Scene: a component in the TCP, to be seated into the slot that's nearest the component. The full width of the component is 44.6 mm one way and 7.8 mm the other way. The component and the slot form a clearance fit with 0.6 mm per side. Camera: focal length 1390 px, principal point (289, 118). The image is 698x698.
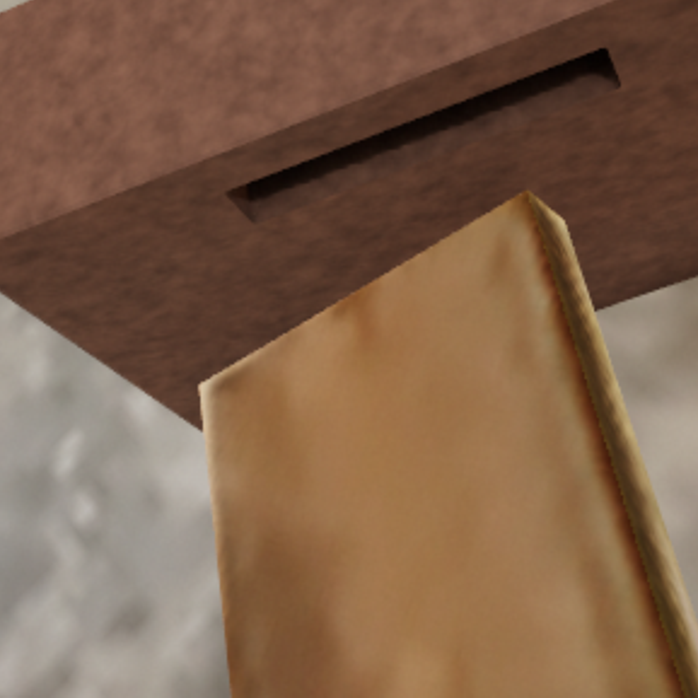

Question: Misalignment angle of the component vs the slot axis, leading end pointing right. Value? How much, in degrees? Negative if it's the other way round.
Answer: 1
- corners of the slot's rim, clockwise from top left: (223, 192), (606, 46), (622, 87), (254, 224)
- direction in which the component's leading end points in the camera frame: [-0.12, -0.69, 0.71]
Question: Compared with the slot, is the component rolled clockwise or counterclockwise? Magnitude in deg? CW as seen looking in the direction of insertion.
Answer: 16° counterclockwise
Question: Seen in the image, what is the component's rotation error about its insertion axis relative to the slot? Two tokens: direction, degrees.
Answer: anticlockwise 16
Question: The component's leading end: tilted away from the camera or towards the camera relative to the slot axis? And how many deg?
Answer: 11° away
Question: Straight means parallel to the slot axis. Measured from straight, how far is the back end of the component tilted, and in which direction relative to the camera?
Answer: 11°, toward the camera
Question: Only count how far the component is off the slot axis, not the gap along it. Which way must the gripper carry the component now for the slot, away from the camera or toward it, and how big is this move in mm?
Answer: Toward the camera, 1.6 mm.
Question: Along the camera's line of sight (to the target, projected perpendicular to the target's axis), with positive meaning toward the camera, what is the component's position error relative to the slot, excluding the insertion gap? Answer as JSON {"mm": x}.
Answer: {"mm": -1.6}
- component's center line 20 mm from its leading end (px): (405, 464)
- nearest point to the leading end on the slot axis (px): (458, 274)
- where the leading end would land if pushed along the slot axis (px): (340, 168)
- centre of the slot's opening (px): (420, 140)
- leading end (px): (372, 303)
